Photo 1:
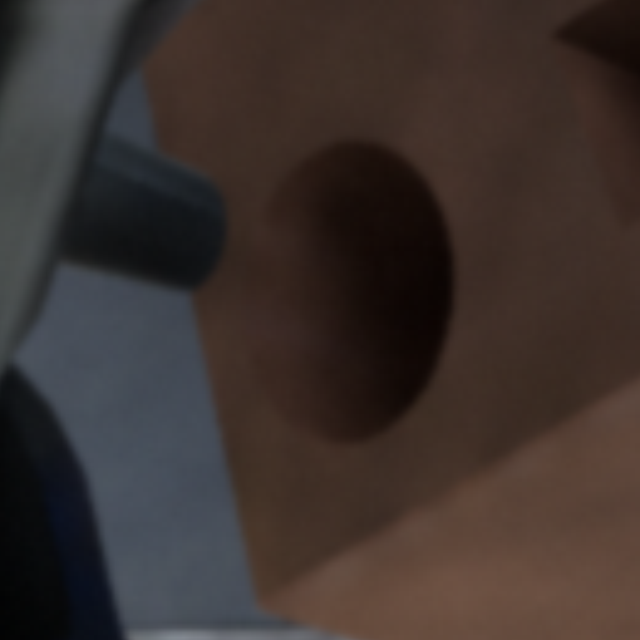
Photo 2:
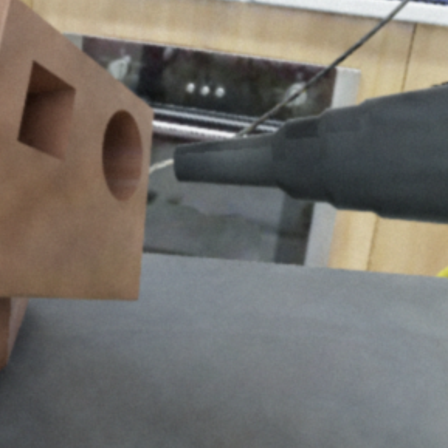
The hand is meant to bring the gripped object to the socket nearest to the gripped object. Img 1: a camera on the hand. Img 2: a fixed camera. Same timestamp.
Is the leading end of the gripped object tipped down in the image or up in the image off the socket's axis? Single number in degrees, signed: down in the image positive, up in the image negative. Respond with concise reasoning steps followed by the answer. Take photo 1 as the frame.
Leading end at (186, 231)
10 mm back along its center line: (101, 202)
If it were straight, that would be at (100, 198)
The difference has a component of 2.9 px down in the image
At about 12.33 px/mm, that's 2.9 / 12.33 = 0.2 mm
Its tail end leans asin(0.2 / 10) = 1° that way, so its leading end points up in the image
Final answer: -1
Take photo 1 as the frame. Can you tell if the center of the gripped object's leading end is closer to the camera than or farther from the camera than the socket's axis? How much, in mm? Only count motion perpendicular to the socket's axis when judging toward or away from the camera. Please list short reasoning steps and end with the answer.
Photo 1: leading end at (186, 231), socket at (344, 288)
Photo 2: leading end at (179, 163), socket at (123, 154)
Let g be the gap along the axis, d the offset away from photo 1's camera, and s the offset downward in photo 1
s ≈ 0.2 mm
In photo 1 it looks 13.8 mm out along the axis: 0.71 g + 0.7 d = 13.8
In photo 2 it looks 2.7 mm across the axis (down is positive): 0.81 d - 0.58 s = 2.7
Solving: g = 16.0 mm, d = 3.5 mm
Final answer: 3.5 mm farther
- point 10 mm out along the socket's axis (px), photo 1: (262, 257)
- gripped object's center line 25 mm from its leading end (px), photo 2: (272, 159)
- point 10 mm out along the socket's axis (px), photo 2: (156, 154)
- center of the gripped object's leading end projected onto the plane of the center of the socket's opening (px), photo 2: (127, 164)
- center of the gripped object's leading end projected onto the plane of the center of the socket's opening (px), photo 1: (317, 280)
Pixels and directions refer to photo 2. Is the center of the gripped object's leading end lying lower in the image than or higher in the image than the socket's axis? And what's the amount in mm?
2.6 mm lower
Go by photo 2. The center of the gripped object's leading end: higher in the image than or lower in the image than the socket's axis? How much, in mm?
2.6 mm lower
